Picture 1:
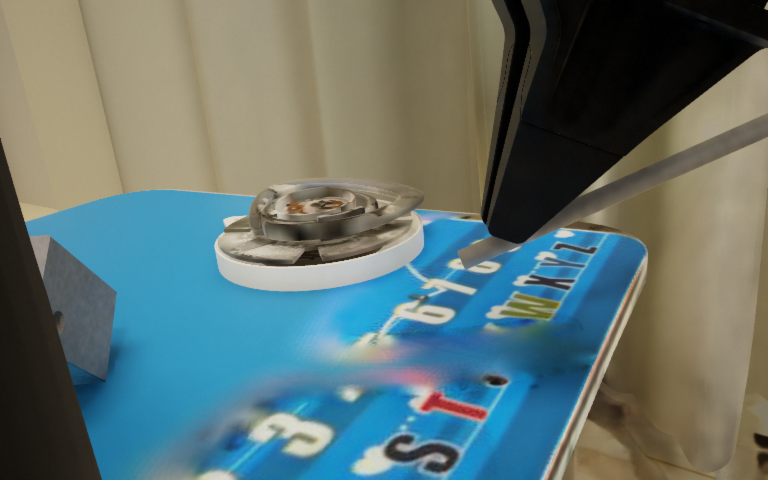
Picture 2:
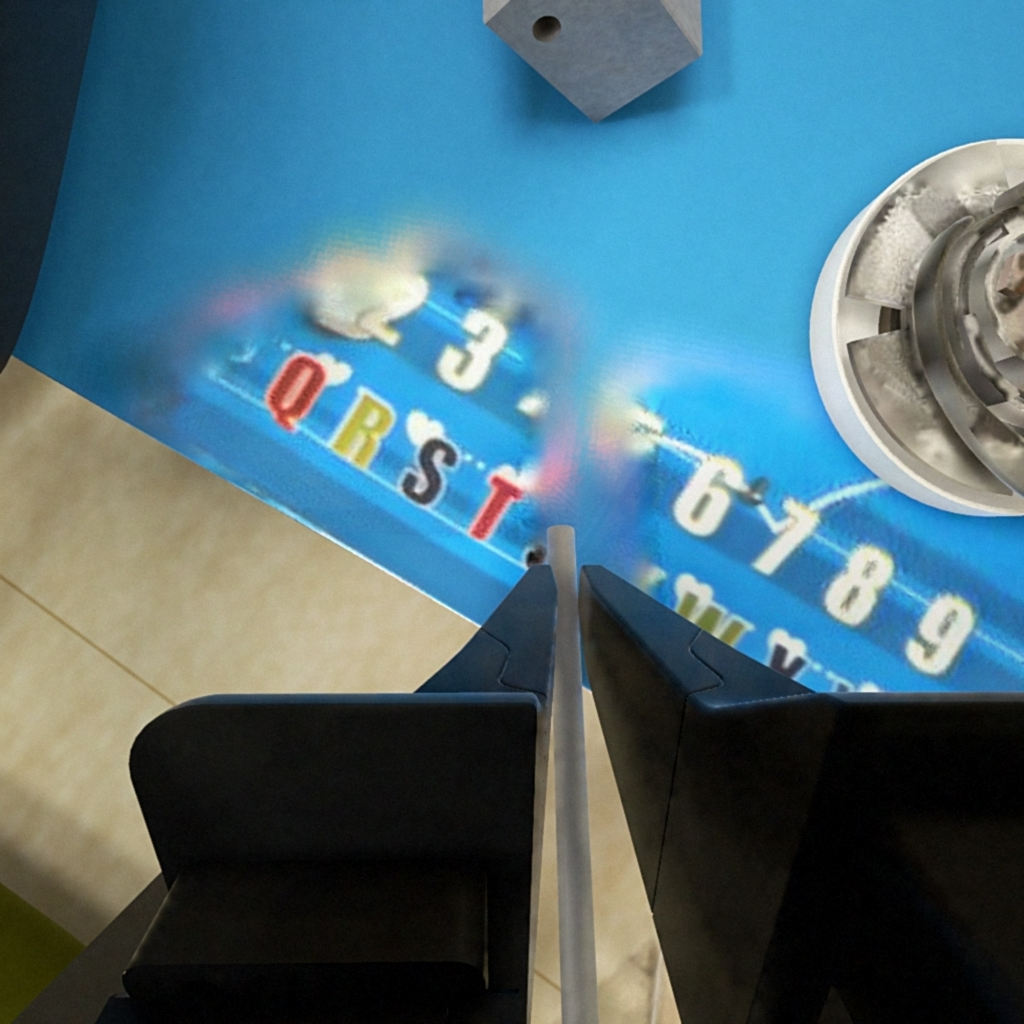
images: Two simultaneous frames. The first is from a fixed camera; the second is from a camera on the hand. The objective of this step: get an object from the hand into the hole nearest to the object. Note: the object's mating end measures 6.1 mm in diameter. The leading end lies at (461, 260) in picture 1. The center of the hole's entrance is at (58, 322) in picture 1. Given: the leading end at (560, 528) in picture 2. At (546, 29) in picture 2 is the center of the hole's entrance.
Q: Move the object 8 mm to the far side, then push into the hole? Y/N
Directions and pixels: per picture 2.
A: No. Swing the object's rear end 21° to the far side, pivoting on its leading end. Then make that move, and guide it straight in.
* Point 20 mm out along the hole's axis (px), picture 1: (125, 316)
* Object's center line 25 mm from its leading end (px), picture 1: (540, 225)
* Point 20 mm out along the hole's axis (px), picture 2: (548, 109)
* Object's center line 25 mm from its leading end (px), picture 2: (565, 643)
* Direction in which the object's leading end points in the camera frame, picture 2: [-0.01, -0.92, 0.39]
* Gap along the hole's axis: 121 mm
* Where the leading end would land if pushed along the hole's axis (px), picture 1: (49, 298)
